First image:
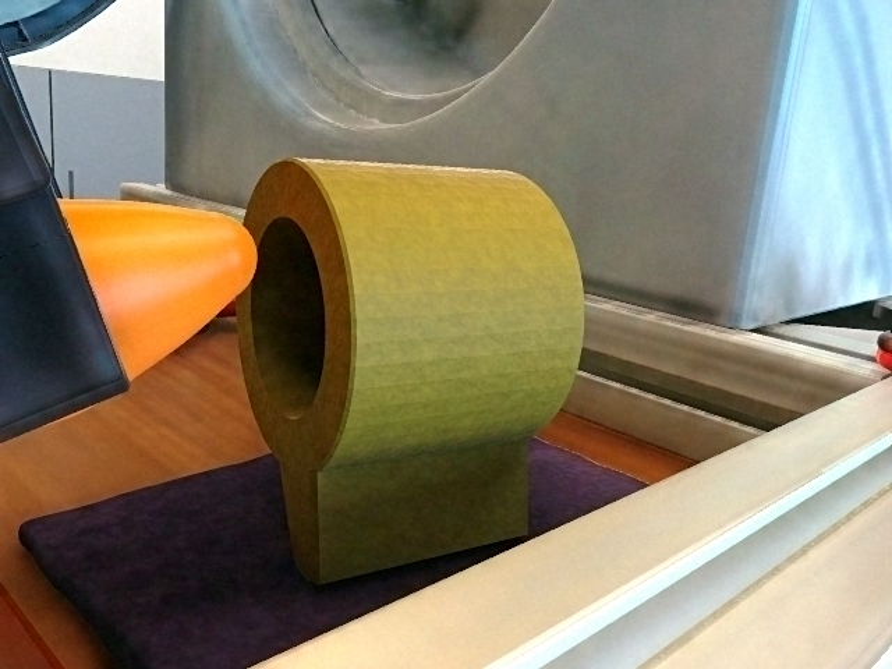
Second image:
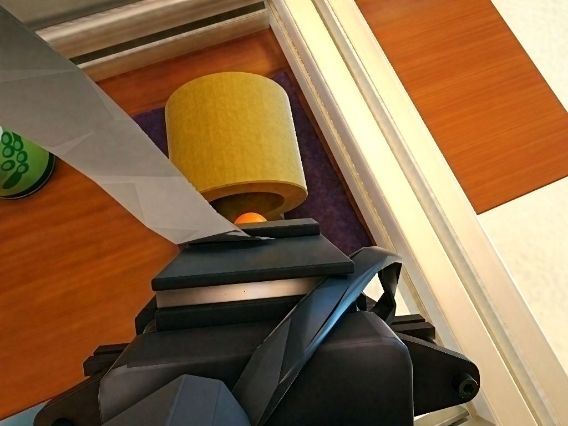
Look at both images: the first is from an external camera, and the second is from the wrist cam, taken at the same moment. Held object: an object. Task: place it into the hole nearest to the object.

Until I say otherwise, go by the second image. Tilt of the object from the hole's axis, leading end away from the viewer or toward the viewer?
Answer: Toward
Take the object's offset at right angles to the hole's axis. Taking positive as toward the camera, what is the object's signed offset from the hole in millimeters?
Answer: +13.8 mm
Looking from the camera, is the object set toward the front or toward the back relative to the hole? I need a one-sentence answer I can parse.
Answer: It is set toward the front.
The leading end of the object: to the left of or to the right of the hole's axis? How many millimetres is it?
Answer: 1.8 mm right
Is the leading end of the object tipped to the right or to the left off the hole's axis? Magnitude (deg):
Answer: 1 deg right
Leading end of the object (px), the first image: x=253, y=244
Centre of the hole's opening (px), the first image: x=284, y=318
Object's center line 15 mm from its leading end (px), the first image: x=164, y=272
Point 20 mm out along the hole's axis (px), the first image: x=168, y=324
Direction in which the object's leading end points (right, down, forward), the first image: [0.85, -0.34, 0.41]
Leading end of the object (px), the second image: x=248, y=212
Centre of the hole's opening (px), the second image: x=243, y=206
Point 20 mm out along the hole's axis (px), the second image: x=250, y=253
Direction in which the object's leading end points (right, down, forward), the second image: [-0.13, -0.99, -0.05]
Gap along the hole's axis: 6.8 mm
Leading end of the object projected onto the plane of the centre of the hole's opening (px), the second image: x=246, y=196
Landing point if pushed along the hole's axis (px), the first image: x=292, y=244
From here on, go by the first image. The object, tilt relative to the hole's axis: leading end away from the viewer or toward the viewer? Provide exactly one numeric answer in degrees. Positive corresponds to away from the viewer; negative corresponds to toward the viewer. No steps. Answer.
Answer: -6
